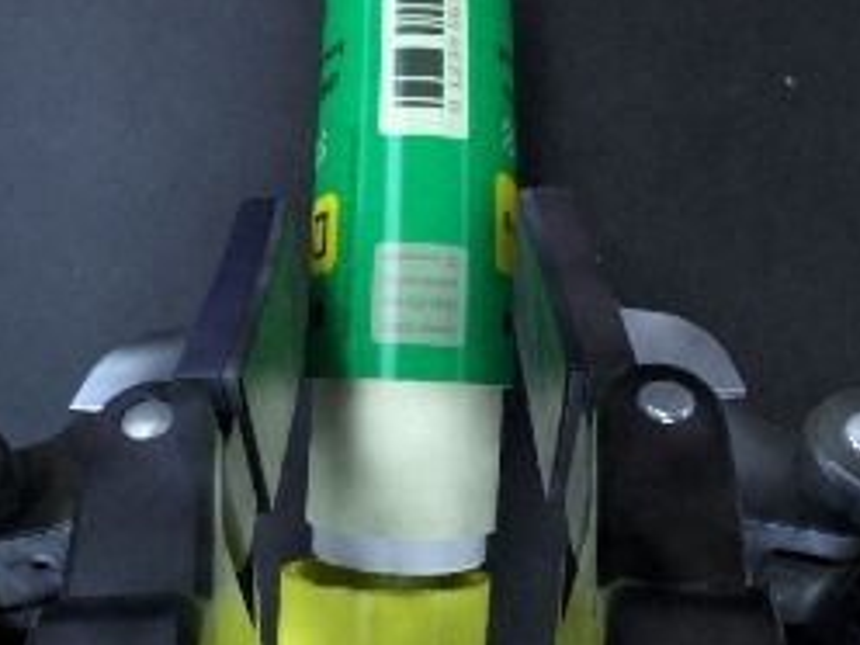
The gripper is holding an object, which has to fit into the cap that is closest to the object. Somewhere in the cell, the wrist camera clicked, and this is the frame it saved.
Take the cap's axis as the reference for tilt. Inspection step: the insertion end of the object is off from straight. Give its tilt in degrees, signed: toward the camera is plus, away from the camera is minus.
-3°

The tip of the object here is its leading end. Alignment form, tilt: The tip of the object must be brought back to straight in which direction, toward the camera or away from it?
The tip must be brought back 3° toward the camera.

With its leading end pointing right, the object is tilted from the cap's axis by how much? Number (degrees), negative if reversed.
-1

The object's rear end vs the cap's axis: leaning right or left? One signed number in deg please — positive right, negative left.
1

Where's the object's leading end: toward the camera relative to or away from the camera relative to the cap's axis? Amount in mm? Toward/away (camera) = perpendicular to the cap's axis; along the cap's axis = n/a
Hard to tell from this view: somewhere between 11.0 mm toward and 2.0 mm away. A closer look or another angle would help.
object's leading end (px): (398, 557)
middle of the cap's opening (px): (385, 572)
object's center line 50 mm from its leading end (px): (414, 214)
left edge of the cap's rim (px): (291, 567)
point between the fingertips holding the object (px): (408, 257)
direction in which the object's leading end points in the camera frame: [-0.05, 0.99, -0.14]
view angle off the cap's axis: 80 degrees
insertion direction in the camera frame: [-0.05, 0.98, -0.19]
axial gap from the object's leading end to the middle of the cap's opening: 2.8 mm
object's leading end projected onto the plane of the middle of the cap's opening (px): (397, 576)
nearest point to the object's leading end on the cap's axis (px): (386, 554)
